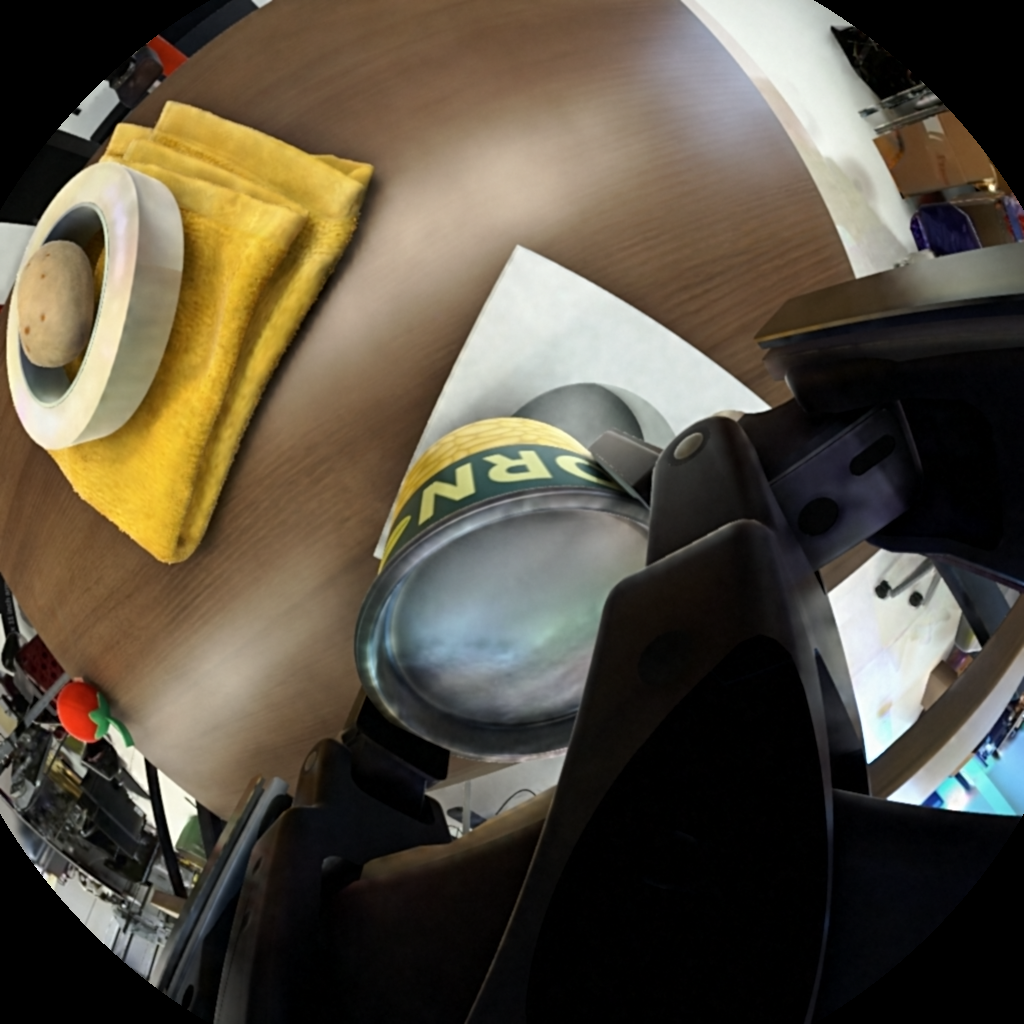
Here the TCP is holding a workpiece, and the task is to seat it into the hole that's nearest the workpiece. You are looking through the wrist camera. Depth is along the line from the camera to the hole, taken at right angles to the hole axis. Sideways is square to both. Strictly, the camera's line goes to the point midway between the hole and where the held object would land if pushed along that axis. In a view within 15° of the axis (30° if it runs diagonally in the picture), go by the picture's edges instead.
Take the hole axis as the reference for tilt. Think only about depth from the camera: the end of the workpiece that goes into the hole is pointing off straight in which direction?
Toward the camera

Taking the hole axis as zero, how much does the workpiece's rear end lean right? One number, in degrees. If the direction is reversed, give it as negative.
2

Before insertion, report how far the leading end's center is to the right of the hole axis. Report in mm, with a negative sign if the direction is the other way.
-26

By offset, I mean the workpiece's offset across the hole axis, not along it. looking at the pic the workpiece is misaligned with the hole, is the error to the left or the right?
to the left
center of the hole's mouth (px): (588, 491)
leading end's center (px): (505, 525)
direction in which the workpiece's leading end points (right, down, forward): [-0.14, -0.42, 0.90]
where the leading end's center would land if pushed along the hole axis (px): (504, 520)
